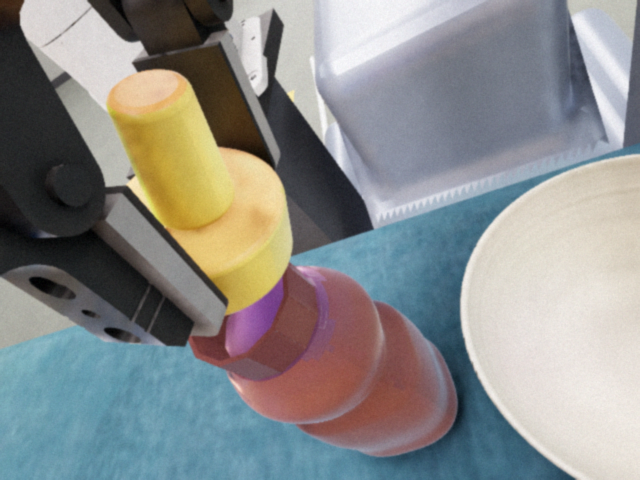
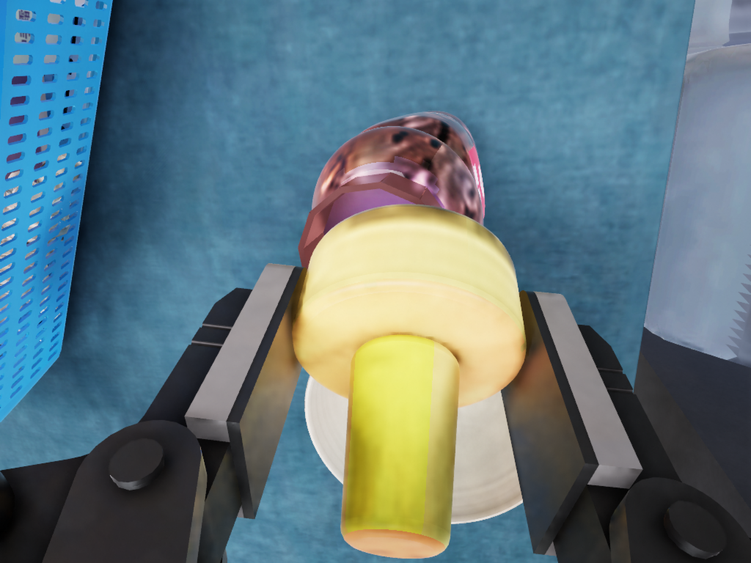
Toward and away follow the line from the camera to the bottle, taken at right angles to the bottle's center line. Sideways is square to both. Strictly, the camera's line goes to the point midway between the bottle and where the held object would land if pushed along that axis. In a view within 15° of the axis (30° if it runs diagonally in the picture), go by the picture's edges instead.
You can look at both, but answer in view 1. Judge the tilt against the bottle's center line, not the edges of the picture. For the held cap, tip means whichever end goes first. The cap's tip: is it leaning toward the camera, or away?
away
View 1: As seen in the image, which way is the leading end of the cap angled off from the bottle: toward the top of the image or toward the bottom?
bottom
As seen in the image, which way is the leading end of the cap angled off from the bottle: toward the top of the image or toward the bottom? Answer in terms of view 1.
bottom
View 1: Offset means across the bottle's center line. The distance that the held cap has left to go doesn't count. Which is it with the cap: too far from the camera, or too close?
Too far from the camera, 5.3 mm.
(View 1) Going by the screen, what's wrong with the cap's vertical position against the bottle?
It's high
